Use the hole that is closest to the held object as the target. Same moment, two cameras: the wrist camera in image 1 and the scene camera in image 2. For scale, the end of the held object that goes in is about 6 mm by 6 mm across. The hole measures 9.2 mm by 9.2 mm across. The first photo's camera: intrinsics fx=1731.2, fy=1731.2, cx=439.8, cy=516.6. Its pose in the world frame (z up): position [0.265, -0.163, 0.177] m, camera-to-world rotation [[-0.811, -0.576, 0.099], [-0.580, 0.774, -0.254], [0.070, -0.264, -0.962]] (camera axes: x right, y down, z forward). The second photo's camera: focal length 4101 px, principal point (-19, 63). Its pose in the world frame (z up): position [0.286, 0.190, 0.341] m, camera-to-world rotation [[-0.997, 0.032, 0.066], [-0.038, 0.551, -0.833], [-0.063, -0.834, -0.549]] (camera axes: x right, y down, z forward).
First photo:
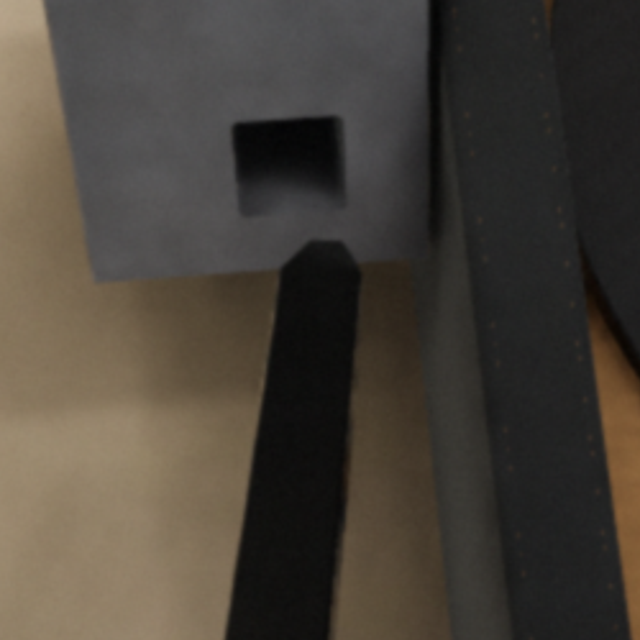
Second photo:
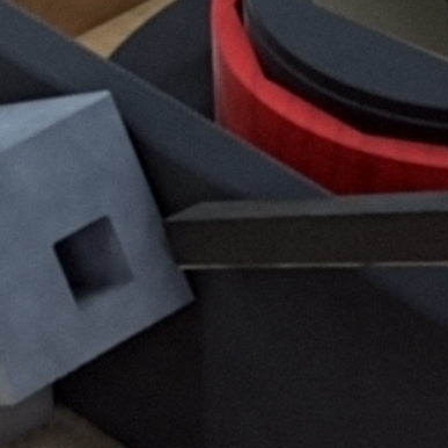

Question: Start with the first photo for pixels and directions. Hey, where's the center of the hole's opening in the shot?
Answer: (290, 167)

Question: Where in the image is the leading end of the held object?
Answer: (326, 254)

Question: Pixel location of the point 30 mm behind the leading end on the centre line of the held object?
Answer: (294, 523)

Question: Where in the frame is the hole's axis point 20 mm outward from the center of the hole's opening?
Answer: (308, 314)

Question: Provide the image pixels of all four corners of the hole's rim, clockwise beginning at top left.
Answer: (230, 123), (343, 115), (347, 209), (239, 217)

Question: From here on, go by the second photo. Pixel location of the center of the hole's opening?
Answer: (93, 262)

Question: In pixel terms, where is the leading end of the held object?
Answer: (168, 235)

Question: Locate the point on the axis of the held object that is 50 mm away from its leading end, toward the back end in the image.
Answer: (367, 229)

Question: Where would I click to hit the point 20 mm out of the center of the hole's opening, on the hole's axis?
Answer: (185, 255)

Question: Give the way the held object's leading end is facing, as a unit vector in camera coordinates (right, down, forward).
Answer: [-0.39, 0.05, 0.92]

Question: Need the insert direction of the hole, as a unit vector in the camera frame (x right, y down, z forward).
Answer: [-0.52, 0.08, 0.85]

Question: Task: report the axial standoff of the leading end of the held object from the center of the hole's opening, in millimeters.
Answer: 15.3 mm

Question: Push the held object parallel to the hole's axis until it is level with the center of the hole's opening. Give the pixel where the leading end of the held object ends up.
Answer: (99, 241)

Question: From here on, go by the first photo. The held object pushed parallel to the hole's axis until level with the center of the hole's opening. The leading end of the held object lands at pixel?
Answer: (311, 145)

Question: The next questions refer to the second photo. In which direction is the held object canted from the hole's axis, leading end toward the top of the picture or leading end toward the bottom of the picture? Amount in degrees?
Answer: Up, 1 deg

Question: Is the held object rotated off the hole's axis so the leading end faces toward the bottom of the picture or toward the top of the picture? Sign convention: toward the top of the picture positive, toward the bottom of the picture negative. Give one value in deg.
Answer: 1

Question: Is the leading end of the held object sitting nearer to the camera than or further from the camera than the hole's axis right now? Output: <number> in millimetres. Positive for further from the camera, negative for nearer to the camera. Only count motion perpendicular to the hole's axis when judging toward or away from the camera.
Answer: 1.0

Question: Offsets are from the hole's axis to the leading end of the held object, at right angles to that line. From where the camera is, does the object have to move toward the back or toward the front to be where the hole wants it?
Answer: front

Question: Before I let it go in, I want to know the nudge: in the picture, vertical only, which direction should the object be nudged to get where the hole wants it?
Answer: Down

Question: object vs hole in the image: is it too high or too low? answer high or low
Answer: high

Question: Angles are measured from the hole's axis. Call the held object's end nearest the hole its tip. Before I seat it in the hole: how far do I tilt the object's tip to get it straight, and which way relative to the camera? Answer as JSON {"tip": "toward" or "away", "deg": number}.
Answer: {"tip": "toward", "deg": 9}

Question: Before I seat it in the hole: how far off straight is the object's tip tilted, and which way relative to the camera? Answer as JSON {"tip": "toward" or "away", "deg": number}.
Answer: {"tip": "away", "deg": 9}

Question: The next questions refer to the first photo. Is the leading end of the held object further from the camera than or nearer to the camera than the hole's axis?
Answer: Nearer

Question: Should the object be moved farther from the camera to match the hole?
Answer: Yes
